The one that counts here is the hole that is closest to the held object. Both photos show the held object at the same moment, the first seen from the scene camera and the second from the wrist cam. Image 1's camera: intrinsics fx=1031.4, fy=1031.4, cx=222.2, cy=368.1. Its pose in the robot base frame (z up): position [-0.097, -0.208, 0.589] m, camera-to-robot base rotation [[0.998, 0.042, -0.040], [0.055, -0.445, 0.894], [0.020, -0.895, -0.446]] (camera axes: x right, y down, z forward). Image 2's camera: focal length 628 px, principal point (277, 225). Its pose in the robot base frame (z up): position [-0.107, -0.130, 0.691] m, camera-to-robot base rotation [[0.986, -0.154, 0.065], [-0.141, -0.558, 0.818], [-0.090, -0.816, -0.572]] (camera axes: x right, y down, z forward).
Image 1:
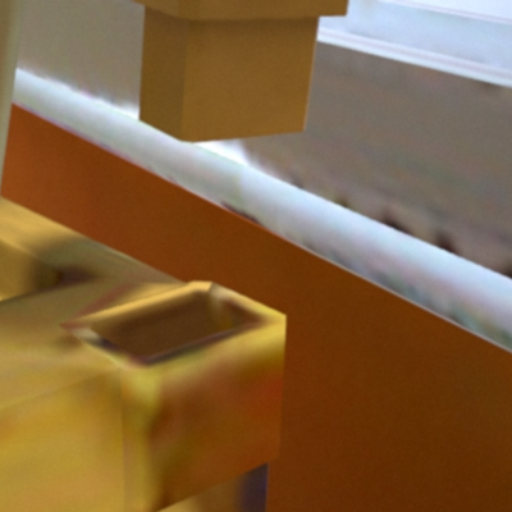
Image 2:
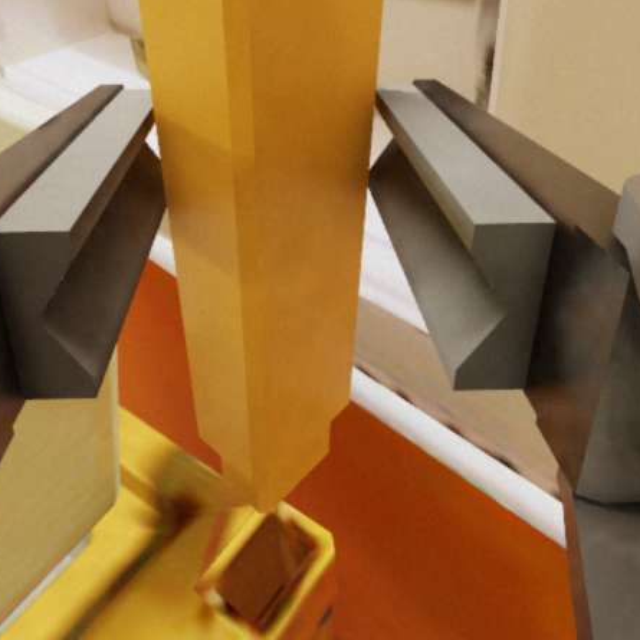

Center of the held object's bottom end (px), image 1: (223, 124)
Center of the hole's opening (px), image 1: (173, 322)
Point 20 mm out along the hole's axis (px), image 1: (172, 215)
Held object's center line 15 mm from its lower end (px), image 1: (231, 33)
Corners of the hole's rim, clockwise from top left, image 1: (82, 326), (200, 290), (261, 318), (140, 359)
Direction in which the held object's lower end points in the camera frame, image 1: [-0.09, 0.88, 0.47]
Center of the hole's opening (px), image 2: (264, 564)
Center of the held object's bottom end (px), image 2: (277, 462)
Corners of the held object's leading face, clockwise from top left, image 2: (219, 476), (288, 414), (332, 448), (264, 517)
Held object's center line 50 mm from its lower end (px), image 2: (274, 322)
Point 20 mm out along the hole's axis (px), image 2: (256, 525)
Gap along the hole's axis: 33.9 mm
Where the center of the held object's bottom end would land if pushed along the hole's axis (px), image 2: (287, 532)
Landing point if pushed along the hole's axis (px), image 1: (219, 307)
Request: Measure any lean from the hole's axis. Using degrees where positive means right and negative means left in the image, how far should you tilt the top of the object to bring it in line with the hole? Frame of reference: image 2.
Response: -4.2°
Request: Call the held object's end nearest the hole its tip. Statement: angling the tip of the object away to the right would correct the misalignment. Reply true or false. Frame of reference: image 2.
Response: true
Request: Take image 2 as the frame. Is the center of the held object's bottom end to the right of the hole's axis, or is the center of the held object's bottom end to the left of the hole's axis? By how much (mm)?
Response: Right, 8.1 mm
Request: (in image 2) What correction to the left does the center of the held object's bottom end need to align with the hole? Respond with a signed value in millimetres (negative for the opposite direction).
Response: 8.1
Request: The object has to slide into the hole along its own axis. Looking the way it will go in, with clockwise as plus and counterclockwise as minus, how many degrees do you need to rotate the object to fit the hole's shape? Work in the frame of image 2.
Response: -5.3°
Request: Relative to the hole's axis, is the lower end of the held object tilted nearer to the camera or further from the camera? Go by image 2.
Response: Further
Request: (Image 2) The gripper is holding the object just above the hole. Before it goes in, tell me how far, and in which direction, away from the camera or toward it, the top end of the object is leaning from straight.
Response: 1.5 degrees, toward the camera
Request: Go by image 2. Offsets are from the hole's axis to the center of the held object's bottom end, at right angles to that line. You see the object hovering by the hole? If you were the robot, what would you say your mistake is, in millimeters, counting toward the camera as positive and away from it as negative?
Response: -7.4 mm
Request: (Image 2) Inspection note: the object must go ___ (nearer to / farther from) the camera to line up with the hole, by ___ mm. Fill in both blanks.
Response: Nearer to, 7.4 mm
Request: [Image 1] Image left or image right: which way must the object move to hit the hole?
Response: Image left
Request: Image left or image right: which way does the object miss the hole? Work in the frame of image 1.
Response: Image right
